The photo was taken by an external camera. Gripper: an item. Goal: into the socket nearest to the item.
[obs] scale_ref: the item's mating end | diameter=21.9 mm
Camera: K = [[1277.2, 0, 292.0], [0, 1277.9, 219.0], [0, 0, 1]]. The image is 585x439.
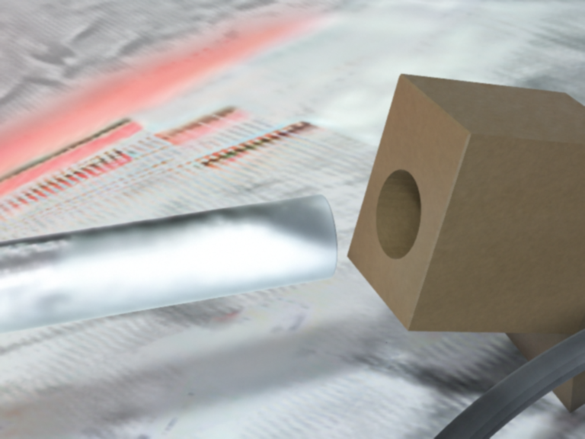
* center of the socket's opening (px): [397, 214]
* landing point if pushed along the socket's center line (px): [384, 238]

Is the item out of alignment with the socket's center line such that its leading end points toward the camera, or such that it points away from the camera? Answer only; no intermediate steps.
toward

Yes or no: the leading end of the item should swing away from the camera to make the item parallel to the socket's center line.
yes
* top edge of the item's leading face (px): [322, 193]
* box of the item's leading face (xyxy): [313, 193, 342, 277]
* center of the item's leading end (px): [327, 235]
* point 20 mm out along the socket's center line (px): [328, 210]
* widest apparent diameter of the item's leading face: 85 px
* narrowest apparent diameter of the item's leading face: 27 px

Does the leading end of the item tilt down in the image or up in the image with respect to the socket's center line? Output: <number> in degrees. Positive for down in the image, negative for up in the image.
-11

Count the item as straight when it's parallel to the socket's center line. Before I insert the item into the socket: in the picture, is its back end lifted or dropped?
Dropped
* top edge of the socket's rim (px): [400, 169]
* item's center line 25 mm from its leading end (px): [234, 250]

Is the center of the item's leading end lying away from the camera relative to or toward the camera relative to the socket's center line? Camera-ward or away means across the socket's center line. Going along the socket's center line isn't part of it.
away

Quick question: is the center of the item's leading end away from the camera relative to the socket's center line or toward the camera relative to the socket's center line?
away
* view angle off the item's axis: 71°
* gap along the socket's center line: 16.8 mm
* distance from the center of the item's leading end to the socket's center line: 8.9 mm
